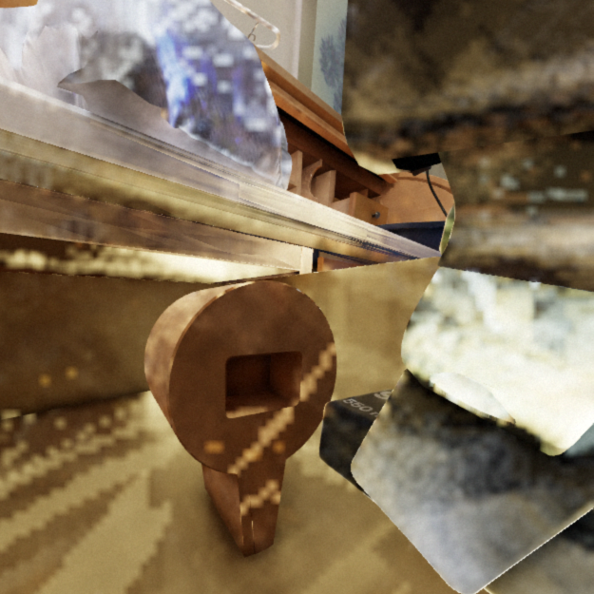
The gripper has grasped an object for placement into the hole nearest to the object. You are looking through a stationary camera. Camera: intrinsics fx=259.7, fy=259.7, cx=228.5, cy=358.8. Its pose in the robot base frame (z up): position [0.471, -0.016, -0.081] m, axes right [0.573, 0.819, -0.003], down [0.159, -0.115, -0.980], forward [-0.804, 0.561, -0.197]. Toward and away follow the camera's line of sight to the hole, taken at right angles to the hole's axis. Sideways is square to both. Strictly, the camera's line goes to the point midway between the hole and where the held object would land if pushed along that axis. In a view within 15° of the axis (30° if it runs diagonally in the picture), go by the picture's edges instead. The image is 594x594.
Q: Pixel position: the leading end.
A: [353, 420]
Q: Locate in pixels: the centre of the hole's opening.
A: [266, 383]
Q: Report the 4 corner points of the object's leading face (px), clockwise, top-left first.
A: [321, 400], [388, 386], [379, 437], [314, 458]
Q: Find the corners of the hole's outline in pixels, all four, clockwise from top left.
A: [225, 356], [302, 350], [299, 405], [225, 419]
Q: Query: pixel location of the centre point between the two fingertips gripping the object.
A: [454, 498]
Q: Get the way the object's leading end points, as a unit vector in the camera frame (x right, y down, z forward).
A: [-0.42, -0.24, 0.87]
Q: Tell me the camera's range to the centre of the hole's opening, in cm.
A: 8.2 cm
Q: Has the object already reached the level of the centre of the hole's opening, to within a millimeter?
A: No
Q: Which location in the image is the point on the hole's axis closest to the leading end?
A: [308, 402]
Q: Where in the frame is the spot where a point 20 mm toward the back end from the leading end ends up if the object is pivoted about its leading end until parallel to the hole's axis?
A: [434, 457]
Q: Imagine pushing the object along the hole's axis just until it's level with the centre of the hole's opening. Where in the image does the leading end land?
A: [306, 399]
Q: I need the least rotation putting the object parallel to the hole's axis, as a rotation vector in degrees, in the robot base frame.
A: [-1, -4, 1]
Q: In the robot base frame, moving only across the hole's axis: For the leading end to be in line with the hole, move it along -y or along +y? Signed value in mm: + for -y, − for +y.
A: 16.7
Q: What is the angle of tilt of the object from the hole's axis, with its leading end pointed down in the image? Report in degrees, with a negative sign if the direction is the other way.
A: -4
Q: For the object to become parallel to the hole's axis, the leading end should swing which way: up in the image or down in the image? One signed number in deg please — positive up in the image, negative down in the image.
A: -4
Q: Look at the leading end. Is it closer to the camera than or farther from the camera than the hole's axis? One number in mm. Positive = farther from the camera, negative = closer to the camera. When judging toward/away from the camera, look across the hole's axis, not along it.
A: 18.8
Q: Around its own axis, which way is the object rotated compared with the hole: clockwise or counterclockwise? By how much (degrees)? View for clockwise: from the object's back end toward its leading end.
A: 1° counterclockwise
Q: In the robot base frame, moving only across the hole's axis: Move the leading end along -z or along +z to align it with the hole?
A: +z
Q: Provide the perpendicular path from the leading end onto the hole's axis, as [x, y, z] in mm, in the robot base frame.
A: [-2.8, -16.7, 8.2]
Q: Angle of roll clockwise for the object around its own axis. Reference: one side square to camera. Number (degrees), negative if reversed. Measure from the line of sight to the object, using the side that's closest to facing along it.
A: -30
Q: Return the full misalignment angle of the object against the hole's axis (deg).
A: 4
